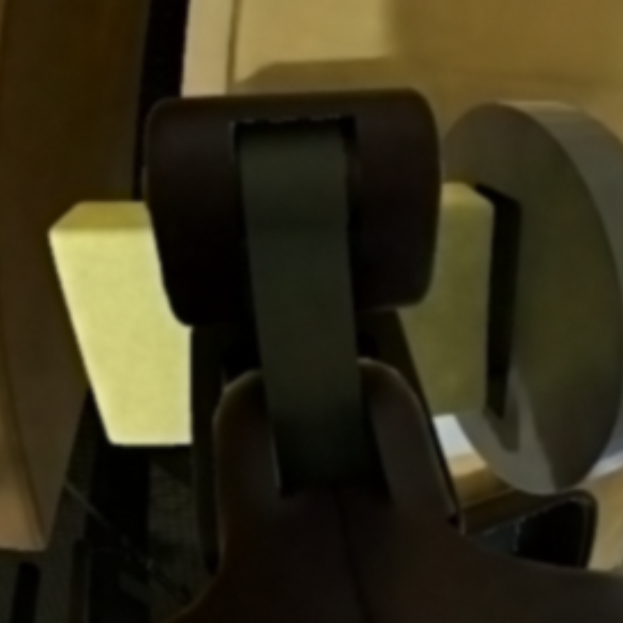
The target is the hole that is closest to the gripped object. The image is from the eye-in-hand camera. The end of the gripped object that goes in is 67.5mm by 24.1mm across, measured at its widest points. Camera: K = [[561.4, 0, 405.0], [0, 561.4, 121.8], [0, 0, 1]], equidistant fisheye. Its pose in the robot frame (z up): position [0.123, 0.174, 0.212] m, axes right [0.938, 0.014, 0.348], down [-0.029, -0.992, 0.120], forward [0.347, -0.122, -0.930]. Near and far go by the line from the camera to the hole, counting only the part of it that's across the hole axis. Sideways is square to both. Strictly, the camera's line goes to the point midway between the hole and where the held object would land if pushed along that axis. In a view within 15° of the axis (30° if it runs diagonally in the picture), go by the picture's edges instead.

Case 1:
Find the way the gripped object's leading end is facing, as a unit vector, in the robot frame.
[0.99, 0.03, 0.10]
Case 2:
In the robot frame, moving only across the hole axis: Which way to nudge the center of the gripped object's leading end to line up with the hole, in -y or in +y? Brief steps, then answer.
Move down in the image ≈ 2.1 mm, along [0.00, -0.88, 0.47]
Move away from the camera ≈ 2.8 mm, along [0.00, -0.47, -0.88]
y: 2.1 × -0.88 + 2.8 × -0.47 = -3.2 mm
So: -y
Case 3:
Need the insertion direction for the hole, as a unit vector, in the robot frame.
[1.00, 0.00, 0.00]
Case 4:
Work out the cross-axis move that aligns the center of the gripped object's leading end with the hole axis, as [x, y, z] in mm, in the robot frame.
[0.0, -3.2, -1.5]
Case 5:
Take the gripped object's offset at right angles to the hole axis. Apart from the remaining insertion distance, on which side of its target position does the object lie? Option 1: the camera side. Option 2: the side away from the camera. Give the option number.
1
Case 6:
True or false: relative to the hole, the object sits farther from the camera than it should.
False
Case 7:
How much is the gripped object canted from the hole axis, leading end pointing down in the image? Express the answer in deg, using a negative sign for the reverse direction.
1
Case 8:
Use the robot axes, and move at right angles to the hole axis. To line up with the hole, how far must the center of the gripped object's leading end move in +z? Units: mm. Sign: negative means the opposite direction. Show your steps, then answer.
Move down in the image ≈ 2.1 mm, along [0.00, -0.88, 0.47]
Move away from the camera ≈ 2.8 mm, along [0.00, -0.47, -0.88]
z: 2.1 × 0.47 + 2.8 × -0.88 = -1.5 mm
So: -1.5
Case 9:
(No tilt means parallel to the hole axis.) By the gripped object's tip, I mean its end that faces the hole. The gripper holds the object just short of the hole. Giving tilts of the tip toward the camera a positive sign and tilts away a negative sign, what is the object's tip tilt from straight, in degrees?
+6°
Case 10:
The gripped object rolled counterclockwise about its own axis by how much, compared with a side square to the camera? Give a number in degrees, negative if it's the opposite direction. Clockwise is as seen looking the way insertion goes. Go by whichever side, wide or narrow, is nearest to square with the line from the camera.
-29
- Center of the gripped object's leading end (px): (478, 299)
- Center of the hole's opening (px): (489, 304)
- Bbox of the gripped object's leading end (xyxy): [462, 182, 498, 409]
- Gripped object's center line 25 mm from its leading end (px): (396, 311)
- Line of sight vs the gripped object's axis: 70 degrees
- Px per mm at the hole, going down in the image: 3.2
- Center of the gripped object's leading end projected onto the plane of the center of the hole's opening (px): (492, 296)
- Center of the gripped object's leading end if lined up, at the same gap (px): (475, 306)
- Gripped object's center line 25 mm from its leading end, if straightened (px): (398, 312)
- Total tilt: 6 degrees
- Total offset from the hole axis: 3.5 mm
